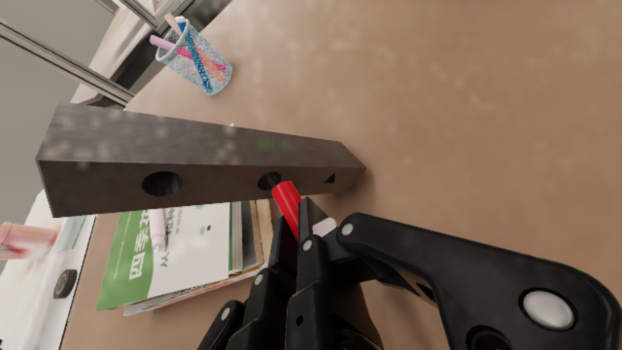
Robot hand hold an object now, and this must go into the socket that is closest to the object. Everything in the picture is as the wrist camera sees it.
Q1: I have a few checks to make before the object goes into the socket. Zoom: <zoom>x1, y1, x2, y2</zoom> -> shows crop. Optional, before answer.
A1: <zoom>230, 140, 330, 240</zoom>
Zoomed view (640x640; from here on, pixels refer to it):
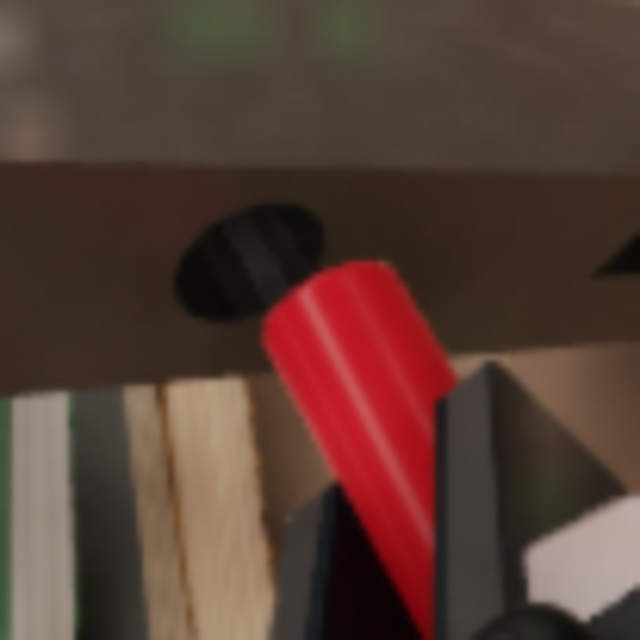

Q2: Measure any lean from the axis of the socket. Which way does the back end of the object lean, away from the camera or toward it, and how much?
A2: Away from the camera, 11 degrees.

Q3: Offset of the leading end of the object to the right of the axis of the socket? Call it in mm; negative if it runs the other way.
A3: 5

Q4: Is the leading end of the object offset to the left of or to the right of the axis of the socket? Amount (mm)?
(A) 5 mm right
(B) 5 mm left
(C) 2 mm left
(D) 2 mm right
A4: A

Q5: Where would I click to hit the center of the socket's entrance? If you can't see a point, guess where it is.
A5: [251, 263]

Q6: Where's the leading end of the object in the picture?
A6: [326, 300]

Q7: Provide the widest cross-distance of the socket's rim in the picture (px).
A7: 164

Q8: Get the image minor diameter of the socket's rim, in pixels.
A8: 102

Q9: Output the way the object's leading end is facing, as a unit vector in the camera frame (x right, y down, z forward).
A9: [-0.50, -0.77, 0.40]

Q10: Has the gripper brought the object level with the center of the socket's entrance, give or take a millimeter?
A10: no

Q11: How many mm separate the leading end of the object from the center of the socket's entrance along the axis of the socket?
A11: 12 mm

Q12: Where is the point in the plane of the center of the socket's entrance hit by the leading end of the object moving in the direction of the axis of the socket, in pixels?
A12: [280, 224]
